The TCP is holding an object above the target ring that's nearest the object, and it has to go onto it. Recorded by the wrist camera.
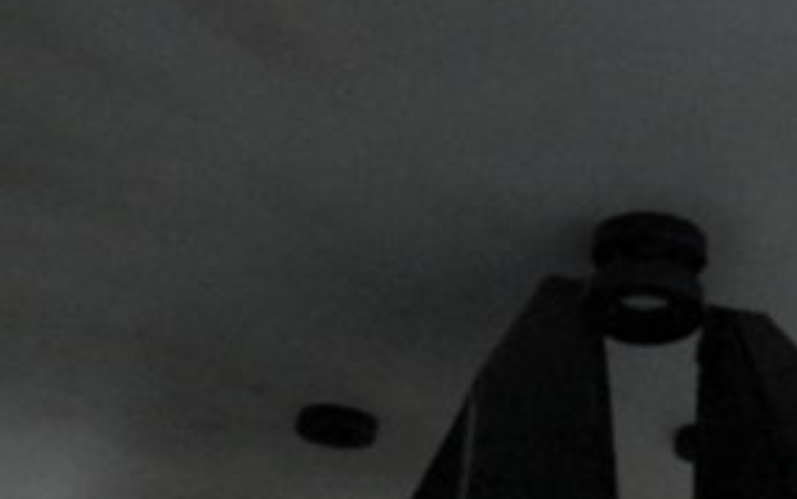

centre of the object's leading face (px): (644, 291)
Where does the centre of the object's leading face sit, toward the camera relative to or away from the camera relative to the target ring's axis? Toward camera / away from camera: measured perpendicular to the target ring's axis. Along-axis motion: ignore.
toward
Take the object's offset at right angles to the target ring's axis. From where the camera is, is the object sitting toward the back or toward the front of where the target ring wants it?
front
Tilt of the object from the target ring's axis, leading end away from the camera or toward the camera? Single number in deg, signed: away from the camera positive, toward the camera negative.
6.8
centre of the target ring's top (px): (648, 261)
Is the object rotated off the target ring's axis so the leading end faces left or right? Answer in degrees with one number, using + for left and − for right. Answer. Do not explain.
0.8
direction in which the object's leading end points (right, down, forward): [0.06, -0.71, 0.71]
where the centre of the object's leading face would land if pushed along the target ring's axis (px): (646, 252)
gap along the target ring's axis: 3.3 mm
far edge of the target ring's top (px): (647, 288)
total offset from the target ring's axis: 1.6 mm
